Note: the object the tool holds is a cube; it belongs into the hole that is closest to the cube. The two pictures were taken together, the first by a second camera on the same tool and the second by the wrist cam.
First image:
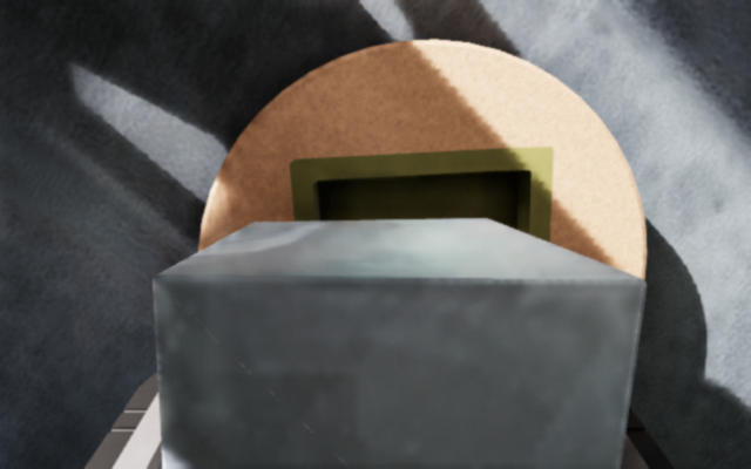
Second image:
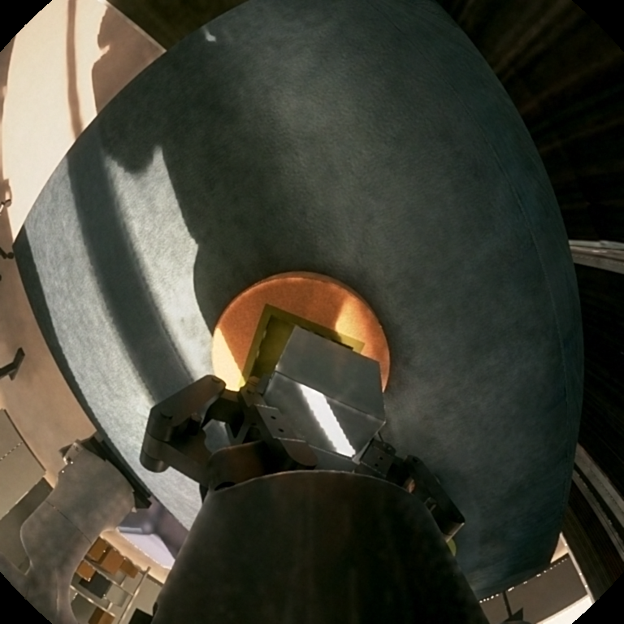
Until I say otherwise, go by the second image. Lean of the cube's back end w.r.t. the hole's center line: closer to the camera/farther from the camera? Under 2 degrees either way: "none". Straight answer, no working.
none

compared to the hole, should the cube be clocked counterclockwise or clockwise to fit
counterclockwise

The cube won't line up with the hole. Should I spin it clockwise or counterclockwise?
Spin it 2° counterclockwise.

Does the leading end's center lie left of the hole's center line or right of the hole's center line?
right

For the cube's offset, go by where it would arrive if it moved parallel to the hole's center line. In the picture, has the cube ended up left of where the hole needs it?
No

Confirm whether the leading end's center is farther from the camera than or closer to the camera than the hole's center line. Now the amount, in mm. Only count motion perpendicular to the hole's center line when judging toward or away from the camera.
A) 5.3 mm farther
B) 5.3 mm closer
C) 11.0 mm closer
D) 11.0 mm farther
B

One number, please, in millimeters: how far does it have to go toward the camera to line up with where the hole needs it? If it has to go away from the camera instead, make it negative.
-5.3 mm
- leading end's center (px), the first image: (372, 331)
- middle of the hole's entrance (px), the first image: (425, 280)
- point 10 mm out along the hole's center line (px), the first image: (429, 289)
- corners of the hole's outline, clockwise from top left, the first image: (312, 180), (531, 169), (525, 370), (328, 381)
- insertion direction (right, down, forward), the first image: [-0.03, -0.20, 0.98]
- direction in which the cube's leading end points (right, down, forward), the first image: [-0.02, -0.18, 0.98]
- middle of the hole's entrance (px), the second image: (296, 368)
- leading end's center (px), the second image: (319, 380)
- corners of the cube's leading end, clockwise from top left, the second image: (295, 324), (379, 361), (339, 426), (264, 395)
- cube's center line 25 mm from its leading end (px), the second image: (316, 398)
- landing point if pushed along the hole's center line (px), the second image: (321, 368)
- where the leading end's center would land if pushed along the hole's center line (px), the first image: (371, 305)

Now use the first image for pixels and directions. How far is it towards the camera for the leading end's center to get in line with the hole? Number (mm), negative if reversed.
4.8

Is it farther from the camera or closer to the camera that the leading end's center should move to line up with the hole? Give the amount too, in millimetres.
4.8 mm closer

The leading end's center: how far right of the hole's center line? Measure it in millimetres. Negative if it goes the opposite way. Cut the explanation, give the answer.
-20.7

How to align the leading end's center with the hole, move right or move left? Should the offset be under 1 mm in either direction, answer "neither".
right

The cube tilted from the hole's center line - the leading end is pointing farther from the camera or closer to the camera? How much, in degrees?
1 degree farther
